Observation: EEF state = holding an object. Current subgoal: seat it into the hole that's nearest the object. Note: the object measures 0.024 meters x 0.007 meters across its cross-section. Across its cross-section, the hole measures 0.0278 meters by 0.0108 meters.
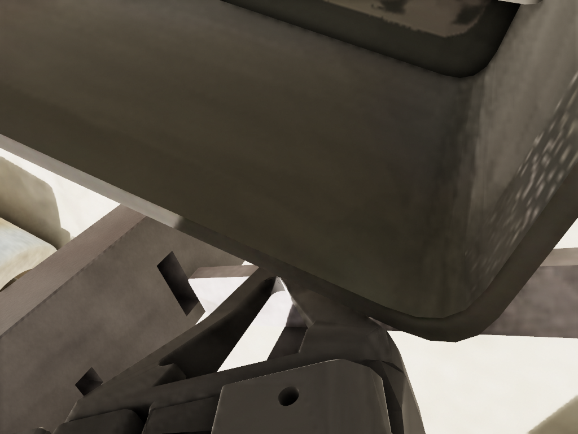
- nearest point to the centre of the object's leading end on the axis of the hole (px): [209, 282]

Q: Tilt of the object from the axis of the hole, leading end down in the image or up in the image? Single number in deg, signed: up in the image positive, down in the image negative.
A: 0
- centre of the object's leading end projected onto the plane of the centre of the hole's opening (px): [174, 296]
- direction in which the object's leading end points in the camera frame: [-0.85, 0.10, 0.52]
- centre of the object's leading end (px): [204, 296]

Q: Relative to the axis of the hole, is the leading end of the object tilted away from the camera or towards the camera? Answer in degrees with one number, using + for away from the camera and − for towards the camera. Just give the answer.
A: +1
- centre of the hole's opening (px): [179, 283]

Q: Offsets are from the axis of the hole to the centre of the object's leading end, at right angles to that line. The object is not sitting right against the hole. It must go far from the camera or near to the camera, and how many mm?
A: Far from the camera, by 2.6 mm.
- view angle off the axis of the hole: 44°
